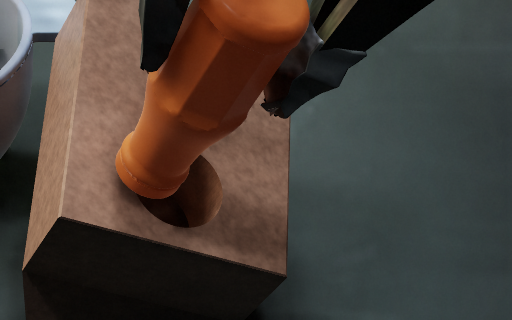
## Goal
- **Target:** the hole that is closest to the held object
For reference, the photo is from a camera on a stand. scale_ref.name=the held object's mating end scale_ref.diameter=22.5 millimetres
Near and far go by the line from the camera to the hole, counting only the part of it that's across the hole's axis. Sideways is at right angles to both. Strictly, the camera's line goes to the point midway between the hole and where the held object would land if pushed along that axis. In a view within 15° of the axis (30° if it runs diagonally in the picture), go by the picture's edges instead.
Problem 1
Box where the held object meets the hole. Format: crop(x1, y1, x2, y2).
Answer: crop(0, 0, 300, 300)
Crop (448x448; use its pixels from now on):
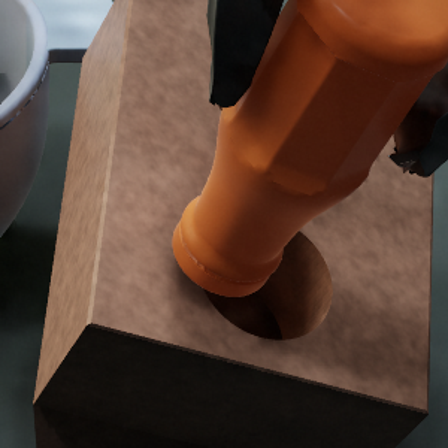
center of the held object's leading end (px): (219, 256)
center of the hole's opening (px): (265, 275)
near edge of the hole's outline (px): (230, 322)
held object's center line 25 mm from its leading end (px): (271, 176)
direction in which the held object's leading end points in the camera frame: [-0.43, 0.60, 0.68]
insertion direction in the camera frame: [-0.42, 0.50, 0.76]
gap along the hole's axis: 0.3 cm
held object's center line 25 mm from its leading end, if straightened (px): (269, 189)
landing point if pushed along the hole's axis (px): (213, 265)

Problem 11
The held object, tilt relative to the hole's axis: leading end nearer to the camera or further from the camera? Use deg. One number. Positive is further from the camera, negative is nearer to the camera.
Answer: -7

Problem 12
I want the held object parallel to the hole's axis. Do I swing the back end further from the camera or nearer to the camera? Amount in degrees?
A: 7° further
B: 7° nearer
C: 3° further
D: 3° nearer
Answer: B

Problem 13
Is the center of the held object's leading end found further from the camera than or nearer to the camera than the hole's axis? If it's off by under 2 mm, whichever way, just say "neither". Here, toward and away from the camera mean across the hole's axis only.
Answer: nearer

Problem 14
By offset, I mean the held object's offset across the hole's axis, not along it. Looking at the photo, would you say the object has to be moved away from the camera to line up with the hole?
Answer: Yes
